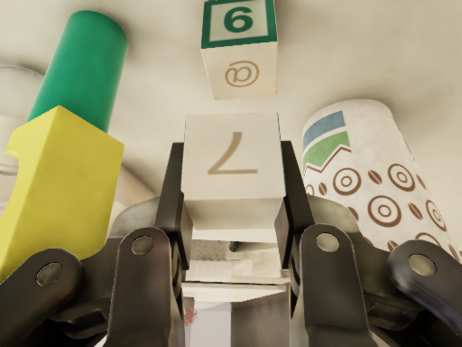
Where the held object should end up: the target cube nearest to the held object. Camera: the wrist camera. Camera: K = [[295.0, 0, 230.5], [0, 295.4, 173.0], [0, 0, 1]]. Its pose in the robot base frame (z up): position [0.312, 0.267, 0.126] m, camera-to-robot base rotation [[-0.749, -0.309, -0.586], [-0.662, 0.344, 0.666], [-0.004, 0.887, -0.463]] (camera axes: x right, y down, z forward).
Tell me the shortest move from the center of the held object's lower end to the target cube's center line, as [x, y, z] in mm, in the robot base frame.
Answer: [-4.0, -1.3, 0.0]

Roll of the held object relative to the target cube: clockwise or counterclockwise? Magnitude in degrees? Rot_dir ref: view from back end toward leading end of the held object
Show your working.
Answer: Across its leading end, its midline runs from (192, 139) to (273, 137)
Matched to the target cube, that would run from (193, 141) to (274, 135)
So it's rolled about 5° clockwise
=> clockwise, 5 degrees

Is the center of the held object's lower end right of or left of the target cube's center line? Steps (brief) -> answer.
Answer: Leading end at (232, 138), target cube at (242, 74)
Gap along the axis ≈ 34.0 mm
Pushed straight on, it lands at (233, 71)
Its miss has a component of 8.9 px left
Scale that way ≈ 2.35 px/mm
Offset = 8.9 / 2.35 = 3.8 mm
=> left

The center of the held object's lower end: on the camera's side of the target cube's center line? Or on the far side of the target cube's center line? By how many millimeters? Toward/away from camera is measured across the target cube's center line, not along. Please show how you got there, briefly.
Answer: Leading end at (232, 138), target cube at (242, 74)
Gap along the axis ≈ 34.0 mm
Pushed straight on, it lands at (233, 71)
Its miss has a component of 3.2 px towards the camera
Scale that way ≈ 1.8 px/mm
Offset = 3.2 / 1.8 = 1.8 mm
=> camera's side, 1.8 mm

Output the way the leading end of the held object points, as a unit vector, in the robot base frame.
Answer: [0.02, 0.00, -1.00]

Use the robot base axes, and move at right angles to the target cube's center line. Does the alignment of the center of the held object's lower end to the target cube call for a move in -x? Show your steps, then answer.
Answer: Move right ≈ 3.8 mm, along [-0.73, -0.68, 0.00]
Move away from the camera ≈ 1.8 mm, along [-0.68, 0.73, 0.00]
x: 3.8 × -0.73 + 1.8 × -0.68 = -4.0 mm
=> yes

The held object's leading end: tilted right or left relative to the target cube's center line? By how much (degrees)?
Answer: left, 1 degree

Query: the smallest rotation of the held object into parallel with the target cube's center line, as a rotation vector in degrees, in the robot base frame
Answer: [0, 1, 0]

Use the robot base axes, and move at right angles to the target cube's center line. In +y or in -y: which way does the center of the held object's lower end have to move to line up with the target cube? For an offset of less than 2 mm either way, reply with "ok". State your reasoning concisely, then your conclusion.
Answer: Move right ≈ 3.8 mm, along [-0.73, -0.68, 0.00]
Move away from the camera ≈ 1.8 mm, along [-0.68, 0.73, 0.00]
y: 3.8 × -0.68 + 1.8 × 0.73 = -1.3 mm
=> ok
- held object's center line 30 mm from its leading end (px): (234, 216)
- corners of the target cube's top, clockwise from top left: (199, 48), (278, 40), (277, 96), (213, 101)
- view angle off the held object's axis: 56 degrees
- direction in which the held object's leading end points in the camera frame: [-0.01, -0.89, 0.46]
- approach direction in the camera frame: [0.00, -0.89, 0.46]
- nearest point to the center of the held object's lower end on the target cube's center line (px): (243, 141)
